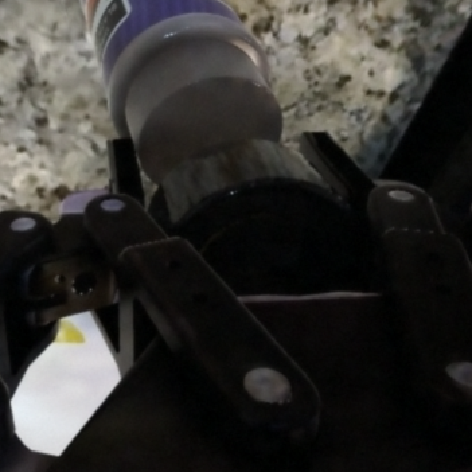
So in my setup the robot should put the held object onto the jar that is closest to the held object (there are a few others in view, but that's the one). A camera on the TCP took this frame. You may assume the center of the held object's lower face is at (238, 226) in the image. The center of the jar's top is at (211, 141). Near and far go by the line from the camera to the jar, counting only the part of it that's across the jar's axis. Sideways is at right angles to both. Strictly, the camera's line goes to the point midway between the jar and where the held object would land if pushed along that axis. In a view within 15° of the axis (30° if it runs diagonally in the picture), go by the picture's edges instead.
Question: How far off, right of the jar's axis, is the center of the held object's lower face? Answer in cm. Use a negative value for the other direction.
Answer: -0.25
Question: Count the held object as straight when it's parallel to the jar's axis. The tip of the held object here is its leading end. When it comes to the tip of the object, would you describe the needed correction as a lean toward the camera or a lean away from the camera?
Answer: Toward
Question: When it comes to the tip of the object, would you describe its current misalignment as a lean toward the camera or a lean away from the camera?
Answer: Away
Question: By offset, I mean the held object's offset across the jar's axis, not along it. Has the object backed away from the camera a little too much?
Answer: Yes
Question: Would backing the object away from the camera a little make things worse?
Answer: Yes
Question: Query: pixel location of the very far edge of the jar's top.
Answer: (232, 189)
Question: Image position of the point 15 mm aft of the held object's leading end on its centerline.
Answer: (255, 260)
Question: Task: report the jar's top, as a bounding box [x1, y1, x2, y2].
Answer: [137, 75, 283, 197]
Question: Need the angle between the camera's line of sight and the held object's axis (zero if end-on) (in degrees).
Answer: 33
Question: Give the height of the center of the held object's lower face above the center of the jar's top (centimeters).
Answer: 2.43
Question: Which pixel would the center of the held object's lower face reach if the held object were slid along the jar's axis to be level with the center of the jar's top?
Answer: (210, 162)
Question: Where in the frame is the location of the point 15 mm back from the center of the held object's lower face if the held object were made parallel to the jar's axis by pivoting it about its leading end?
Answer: (259, 274)
